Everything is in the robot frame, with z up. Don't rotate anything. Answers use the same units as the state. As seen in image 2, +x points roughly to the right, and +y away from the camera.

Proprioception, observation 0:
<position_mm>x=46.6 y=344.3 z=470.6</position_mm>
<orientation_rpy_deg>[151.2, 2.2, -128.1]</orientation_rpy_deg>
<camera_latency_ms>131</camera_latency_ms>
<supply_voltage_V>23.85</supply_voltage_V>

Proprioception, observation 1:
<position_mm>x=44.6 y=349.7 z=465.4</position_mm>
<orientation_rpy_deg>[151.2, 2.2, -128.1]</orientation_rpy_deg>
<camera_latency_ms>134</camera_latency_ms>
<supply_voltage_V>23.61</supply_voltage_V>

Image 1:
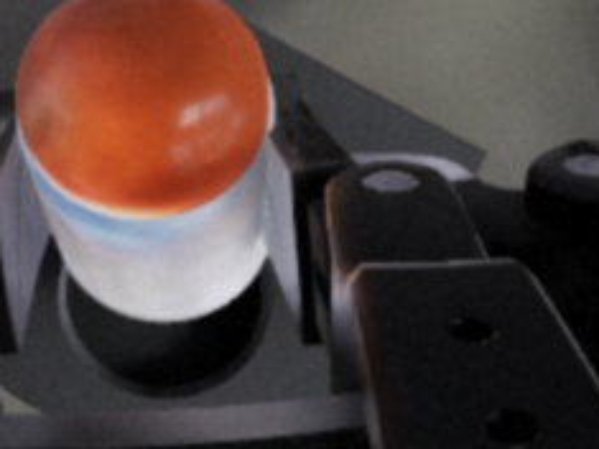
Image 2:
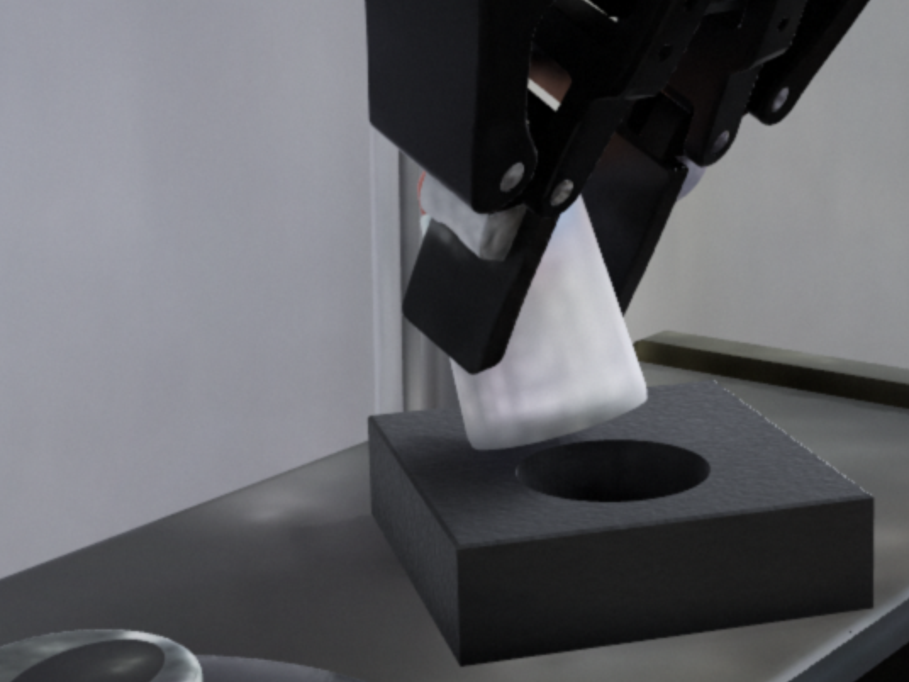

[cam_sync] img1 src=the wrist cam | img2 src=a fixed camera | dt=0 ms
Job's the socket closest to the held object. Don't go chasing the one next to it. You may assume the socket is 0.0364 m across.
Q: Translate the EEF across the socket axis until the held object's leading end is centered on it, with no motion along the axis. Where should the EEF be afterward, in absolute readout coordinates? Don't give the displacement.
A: x=54.4 y=340.9 z=465.4
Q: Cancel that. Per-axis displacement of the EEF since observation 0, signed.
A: x=-2.0 y=5.4 z=-5.2
